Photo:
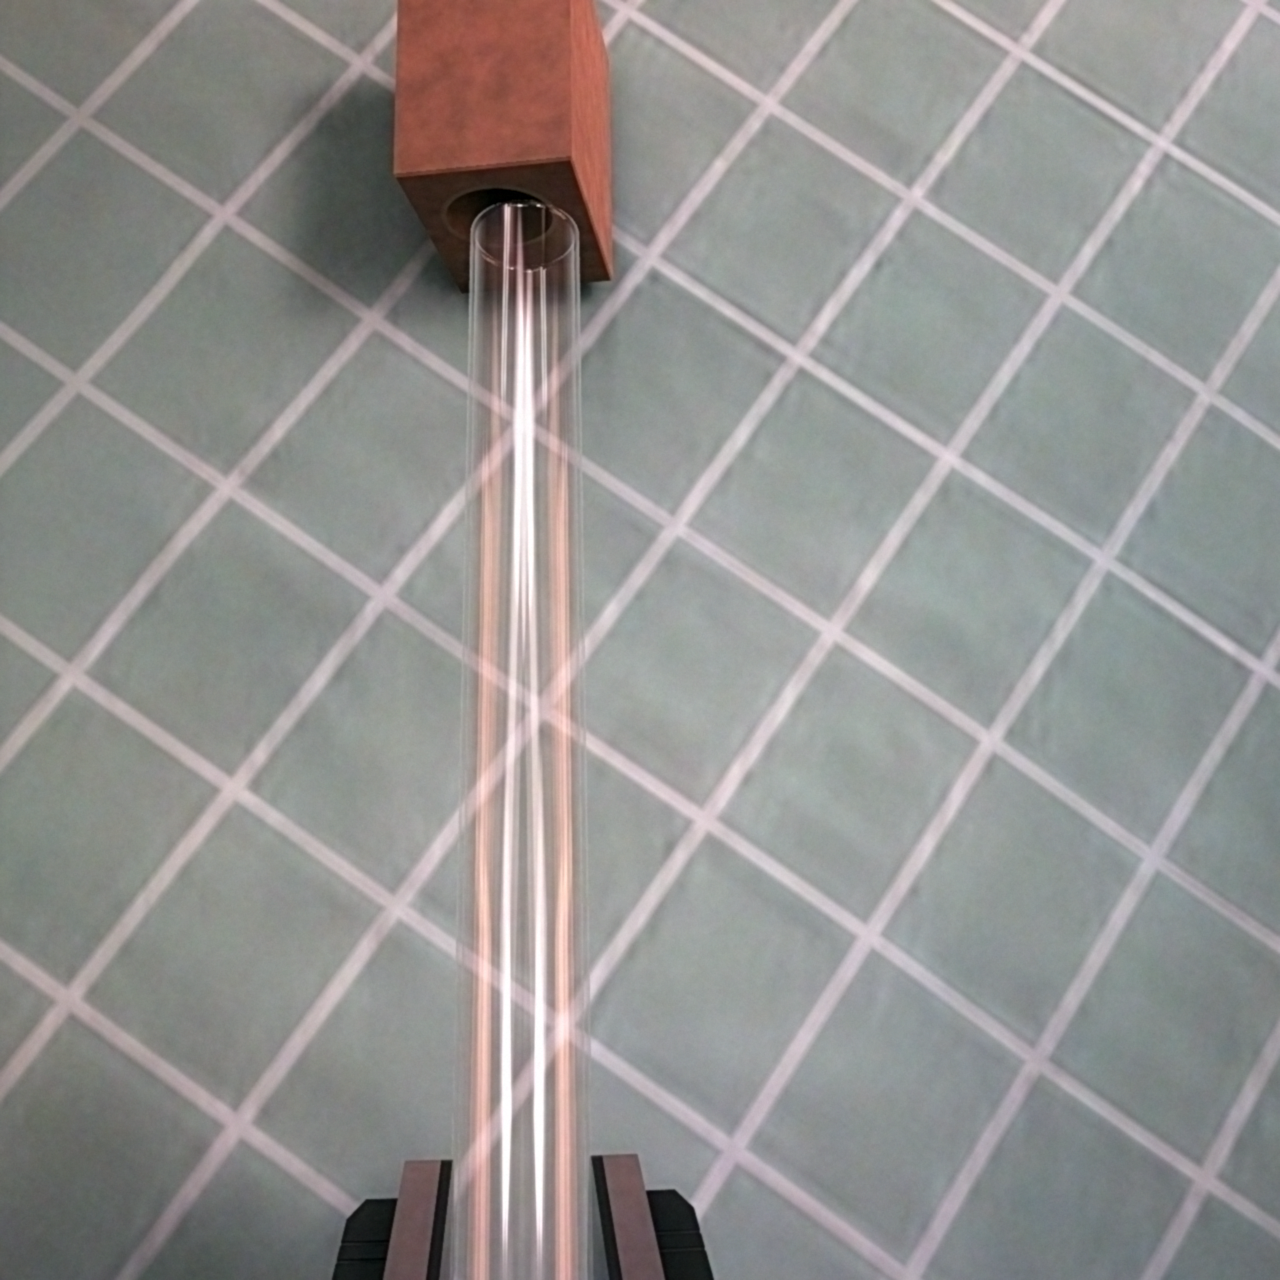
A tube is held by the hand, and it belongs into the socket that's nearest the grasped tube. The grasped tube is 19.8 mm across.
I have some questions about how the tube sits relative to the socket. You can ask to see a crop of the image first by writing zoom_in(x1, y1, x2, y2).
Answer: zoom_in(90, 0, 860, 770)
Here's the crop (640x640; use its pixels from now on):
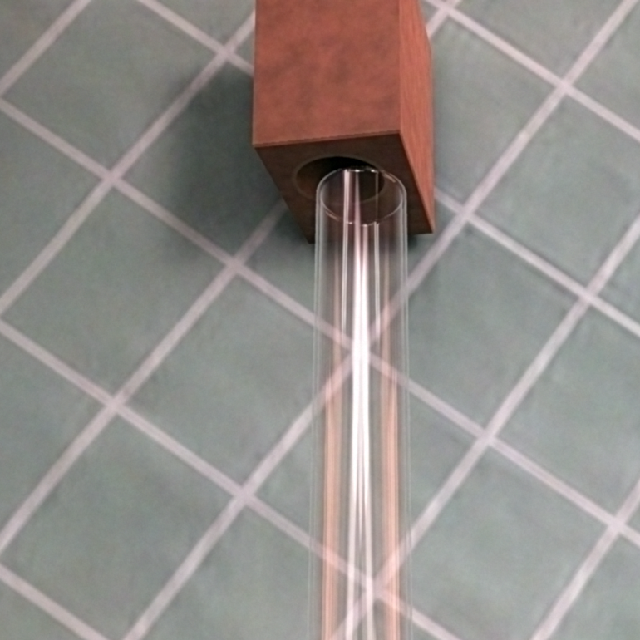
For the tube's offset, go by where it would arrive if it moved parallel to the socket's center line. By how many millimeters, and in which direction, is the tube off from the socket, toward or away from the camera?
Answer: 12 mm toward the camera
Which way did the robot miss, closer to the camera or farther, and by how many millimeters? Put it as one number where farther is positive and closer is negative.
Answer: -12 mm
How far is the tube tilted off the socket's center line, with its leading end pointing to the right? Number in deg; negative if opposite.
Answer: 0
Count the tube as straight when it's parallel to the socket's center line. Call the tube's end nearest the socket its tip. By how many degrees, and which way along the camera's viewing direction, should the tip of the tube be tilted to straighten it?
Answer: 8° toward the camera
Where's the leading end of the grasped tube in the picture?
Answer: x=361, y=194
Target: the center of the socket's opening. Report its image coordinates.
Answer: x=340, y=180
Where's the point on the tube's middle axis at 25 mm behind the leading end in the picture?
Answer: x=361, y=290
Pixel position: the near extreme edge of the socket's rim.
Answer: x=340, y=156
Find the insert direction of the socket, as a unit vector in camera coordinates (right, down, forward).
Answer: [-0.02, -0.97, 0.23]
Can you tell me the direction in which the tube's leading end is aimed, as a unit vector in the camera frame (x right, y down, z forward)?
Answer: [-0.03, -0.93, 0.36]
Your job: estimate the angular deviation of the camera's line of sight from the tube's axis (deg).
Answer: 52
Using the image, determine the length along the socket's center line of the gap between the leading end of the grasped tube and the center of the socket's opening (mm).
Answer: 11
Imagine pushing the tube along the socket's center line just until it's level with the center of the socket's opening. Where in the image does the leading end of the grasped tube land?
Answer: x=361, y=152
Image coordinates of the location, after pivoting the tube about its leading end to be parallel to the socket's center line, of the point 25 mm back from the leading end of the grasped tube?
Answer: x=361, y=299
